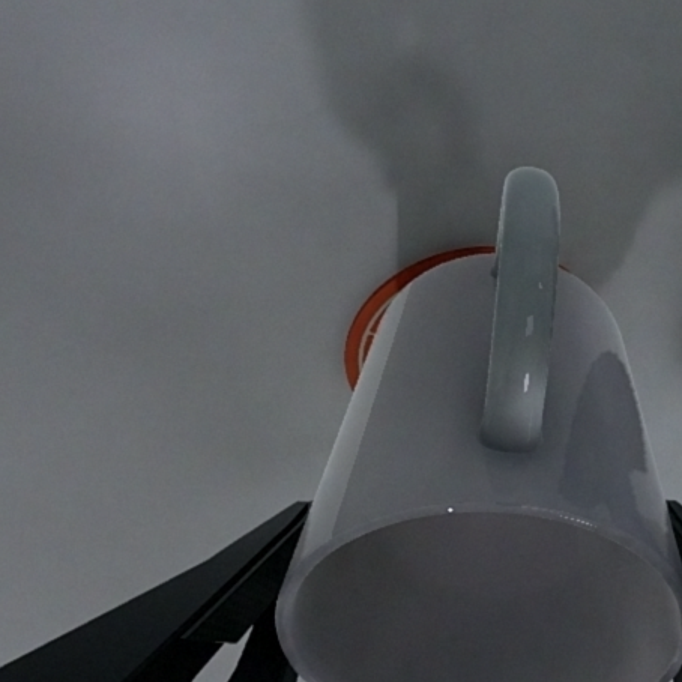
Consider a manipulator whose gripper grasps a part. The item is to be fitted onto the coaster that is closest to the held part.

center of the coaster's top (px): [477, 358]
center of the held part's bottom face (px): [499, 363]
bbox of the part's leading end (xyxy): [377, 251, 621, 454]
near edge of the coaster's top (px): [448, 254]
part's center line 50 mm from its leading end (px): [494, 475]
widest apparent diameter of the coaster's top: 260 px
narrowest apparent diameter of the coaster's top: 188 px
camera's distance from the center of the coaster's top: 24.9 cm
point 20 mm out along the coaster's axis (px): [486, 395]
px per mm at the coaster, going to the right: 2.6
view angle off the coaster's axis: 44.1 deg

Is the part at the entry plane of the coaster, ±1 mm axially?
no
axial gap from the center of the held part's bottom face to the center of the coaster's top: 35 mm
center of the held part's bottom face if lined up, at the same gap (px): [493, 426]
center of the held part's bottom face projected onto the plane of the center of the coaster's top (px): [481, 297]

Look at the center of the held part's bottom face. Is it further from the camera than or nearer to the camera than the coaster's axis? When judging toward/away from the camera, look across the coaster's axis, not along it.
nearer

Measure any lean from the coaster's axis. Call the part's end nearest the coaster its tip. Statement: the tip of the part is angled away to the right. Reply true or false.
true

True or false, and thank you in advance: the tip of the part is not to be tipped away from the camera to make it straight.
True

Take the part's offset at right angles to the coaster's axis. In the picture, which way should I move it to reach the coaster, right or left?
left

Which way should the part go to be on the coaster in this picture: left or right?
left
